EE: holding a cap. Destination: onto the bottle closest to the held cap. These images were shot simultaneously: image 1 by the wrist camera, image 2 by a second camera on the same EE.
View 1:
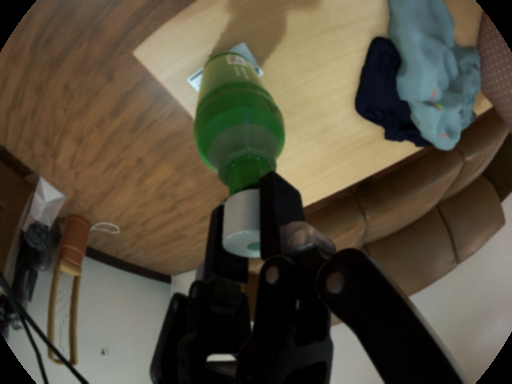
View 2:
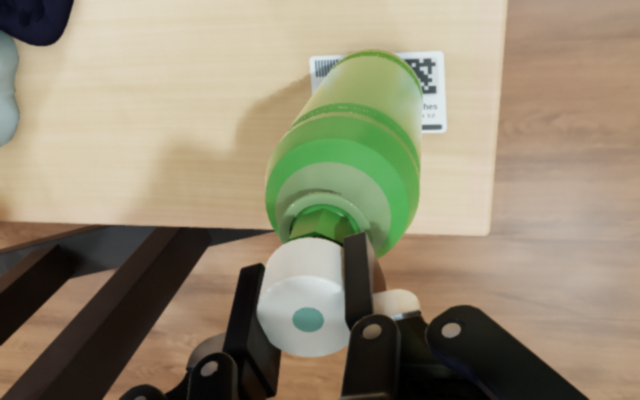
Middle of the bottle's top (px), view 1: (253, 197)
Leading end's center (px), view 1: (255, 207)
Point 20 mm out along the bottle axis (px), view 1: (260, 232)
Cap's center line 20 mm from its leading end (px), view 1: (256, 245)
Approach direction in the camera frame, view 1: [-0.18, -0.77, 0.62]
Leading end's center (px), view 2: (312, 276)
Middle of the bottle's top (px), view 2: (315, 264)
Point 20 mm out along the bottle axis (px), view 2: (303, 301)
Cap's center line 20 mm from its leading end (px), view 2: (308, 318)
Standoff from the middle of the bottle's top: 6.1 mm
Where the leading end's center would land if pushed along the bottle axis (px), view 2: (315, 265)
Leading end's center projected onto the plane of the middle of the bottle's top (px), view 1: (253, 197)
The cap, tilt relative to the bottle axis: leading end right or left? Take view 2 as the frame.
Left
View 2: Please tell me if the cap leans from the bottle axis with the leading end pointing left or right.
Left
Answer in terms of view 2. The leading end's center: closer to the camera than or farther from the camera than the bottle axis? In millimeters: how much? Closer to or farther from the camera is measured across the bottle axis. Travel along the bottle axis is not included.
Farther, 0.3 mm
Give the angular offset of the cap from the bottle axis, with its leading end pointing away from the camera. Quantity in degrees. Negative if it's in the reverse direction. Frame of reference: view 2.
-0.7
